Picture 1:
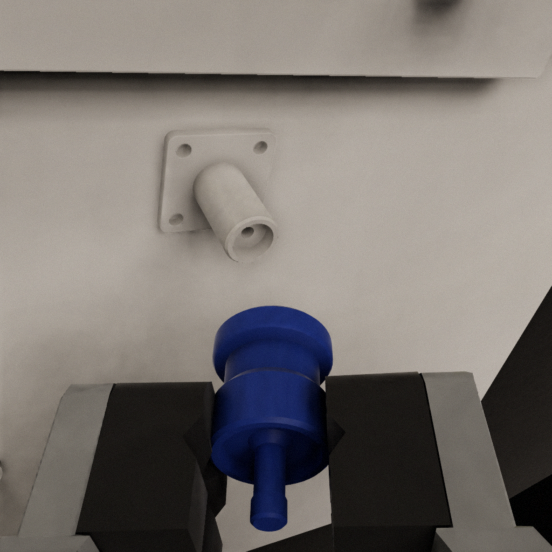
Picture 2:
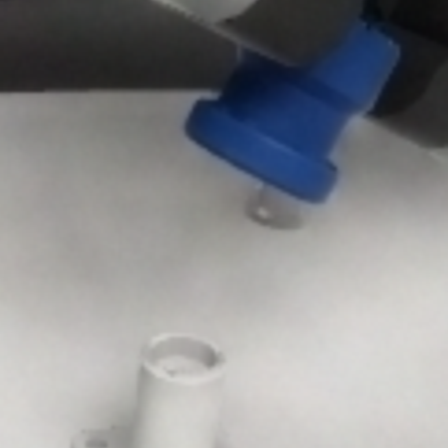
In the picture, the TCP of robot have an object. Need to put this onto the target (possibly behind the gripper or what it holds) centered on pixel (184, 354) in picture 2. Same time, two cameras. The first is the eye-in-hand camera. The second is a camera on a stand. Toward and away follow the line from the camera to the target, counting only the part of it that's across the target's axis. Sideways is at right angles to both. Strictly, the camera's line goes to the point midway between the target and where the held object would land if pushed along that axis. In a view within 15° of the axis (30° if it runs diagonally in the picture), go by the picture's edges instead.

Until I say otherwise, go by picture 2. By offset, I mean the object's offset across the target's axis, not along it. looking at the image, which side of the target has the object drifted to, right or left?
right

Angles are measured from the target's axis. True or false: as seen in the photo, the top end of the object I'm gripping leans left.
False

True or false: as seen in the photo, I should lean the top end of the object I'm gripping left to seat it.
True

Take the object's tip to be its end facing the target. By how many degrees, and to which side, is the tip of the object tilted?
20° to the left

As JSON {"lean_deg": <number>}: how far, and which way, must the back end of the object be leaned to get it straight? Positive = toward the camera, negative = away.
{"lean_deg": 14}

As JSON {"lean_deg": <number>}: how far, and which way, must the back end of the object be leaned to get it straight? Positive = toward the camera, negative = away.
{"lean_deg": 14}

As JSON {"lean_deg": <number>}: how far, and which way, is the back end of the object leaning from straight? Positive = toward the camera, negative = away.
{"lean_deg": -14}

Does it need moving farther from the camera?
No.

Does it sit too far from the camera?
Yes.
